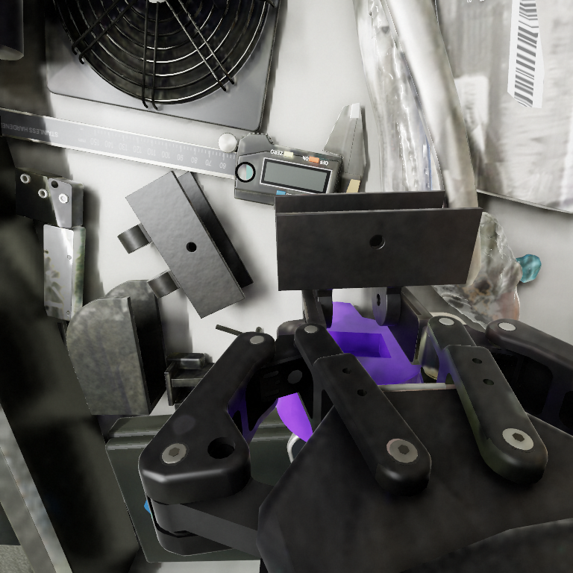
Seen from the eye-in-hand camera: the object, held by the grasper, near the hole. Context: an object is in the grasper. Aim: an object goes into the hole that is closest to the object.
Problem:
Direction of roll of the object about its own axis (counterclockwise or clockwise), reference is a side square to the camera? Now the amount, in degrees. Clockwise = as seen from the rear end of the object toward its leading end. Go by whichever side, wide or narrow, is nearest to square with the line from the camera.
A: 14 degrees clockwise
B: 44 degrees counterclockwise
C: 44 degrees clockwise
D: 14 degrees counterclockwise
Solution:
D

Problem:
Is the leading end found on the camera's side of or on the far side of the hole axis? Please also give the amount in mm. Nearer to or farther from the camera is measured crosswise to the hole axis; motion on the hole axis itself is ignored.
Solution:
Camera's side, 8 mm

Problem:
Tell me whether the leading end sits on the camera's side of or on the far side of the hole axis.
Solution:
Camera's side

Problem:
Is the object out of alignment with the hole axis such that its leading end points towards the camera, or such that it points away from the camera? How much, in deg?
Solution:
Away, 8 degrees

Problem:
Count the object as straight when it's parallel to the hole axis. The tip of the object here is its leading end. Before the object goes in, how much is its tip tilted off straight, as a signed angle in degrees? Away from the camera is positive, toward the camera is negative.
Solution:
+8°

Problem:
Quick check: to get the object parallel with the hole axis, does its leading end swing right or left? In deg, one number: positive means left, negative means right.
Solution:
1

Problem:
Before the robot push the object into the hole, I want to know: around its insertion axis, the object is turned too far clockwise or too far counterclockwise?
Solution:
Too far counterclockwise

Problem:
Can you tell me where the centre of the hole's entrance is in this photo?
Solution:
(349, 343)

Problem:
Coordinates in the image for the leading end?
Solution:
(352, 323)

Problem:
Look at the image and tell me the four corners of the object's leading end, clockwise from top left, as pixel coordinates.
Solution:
(312, 317), (385, 315), (393, 328), (315, 331)

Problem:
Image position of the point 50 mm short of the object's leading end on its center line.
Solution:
(359, 220)

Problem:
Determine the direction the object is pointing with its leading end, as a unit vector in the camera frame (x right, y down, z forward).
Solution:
[0.02, 0.89, 0.45]

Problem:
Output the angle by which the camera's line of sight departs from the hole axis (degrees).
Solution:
63 degrees

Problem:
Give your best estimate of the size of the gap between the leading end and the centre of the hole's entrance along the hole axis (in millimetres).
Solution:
15 mm

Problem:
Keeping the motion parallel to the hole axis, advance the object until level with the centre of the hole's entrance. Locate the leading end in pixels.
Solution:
(349, 351)
